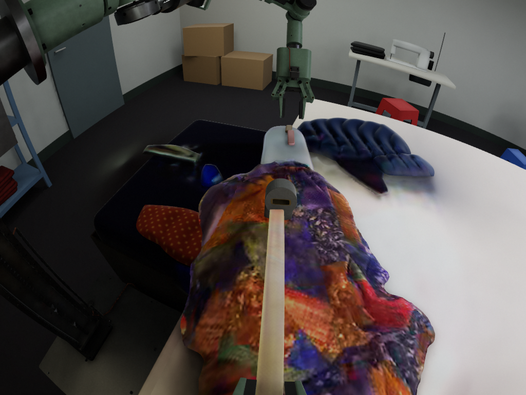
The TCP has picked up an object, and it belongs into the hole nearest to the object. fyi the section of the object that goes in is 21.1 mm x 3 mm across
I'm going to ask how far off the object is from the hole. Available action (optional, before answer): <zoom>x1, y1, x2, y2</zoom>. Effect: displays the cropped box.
<zoom>210, 140, 310, 240</zoom>
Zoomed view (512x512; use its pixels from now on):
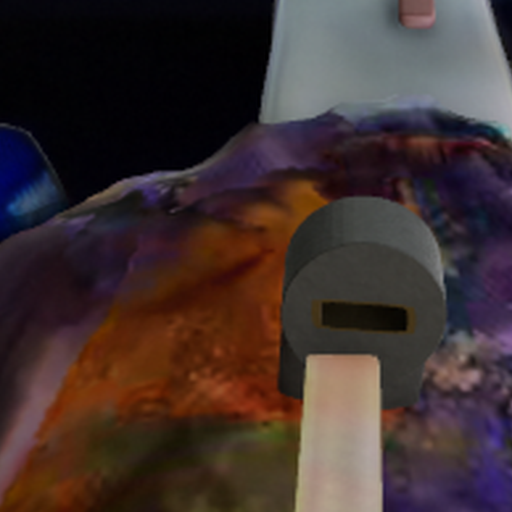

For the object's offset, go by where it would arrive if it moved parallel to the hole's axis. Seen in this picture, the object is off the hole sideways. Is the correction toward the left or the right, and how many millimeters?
Toward the right, 6.0 mm

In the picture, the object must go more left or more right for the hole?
More right

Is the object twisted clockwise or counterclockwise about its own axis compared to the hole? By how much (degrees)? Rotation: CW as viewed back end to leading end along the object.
3° counterclockwise

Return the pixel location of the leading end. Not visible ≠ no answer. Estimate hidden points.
(343, 357)

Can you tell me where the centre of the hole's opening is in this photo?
(363, 317)

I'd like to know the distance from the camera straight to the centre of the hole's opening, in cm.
41.0 cm

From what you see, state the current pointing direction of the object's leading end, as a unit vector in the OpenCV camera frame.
[0.06, -0.49, 0.87]

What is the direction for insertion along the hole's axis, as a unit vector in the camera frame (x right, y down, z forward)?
[0.05, -0.48, 0.88]

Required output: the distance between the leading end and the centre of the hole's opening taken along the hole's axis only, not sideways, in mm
21.1

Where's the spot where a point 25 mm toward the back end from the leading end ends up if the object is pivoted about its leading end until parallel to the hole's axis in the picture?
(343, 405)

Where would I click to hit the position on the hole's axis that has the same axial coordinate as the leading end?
(364, 353)

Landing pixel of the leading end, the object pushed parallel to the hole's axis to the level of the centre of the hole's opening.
(343, 321)
